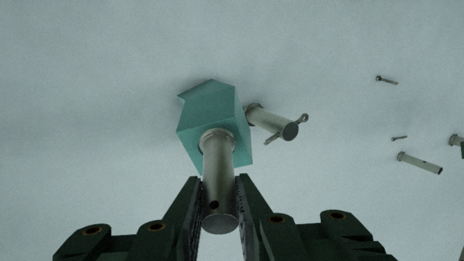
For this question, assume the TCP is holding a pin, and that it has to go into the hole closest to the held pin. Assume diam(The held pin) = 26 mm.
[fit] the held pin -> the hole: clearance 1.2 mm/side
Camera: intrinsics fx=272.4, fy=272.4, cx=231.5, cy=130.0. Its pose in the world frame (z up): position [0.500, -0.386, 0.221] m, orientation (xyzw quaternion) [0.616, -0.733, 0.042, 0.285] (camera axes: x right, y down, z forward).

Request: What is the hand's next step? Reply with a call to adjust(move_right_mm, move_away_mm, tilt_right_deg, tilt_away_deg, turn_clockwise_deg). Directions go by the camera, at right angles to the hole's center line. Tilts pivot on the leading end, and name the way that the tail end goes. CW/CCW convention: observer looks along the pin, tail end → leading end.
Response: adjust(-0.5, 12.7, -4, -1, 0)
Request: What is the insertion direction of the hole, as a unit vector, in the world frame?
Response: [0.26, -0.48, -0.83]
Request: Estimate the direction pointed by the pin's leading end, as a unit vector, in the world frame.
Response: [0.29, -0.42, -0.86]
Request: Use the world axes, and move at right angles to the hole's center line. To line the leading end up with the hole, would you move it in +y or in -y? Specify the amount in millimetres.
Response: 0.8 mm +y
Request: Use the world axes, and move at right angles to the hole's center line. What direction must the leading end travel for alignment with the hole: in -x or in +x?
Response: -x
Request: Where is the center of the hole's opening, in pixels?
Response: (216, 147)
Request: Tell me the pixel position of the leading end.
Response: (217, 142)
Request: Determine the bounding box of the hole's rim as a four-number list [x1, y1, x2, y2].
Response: [197, 132, 234, 160]
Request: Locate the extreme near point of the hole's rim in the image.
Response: (217, 132)
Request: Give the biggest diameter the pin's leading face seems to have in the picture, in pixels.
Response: 37
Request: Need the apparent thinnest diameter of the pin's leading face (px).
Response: 28
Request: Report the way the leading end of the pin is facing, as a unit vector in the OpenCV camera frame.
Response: [-0.06, -0.61, 0.79]
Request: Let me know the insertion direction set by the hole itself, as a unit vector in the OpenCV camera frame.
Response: [0.01, -0.60, 0.80]
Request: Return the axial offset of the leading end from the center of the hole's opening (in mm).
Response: 9.5
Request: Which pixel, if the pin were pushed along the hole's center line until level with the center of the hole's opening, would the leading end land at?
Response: (218, 133)
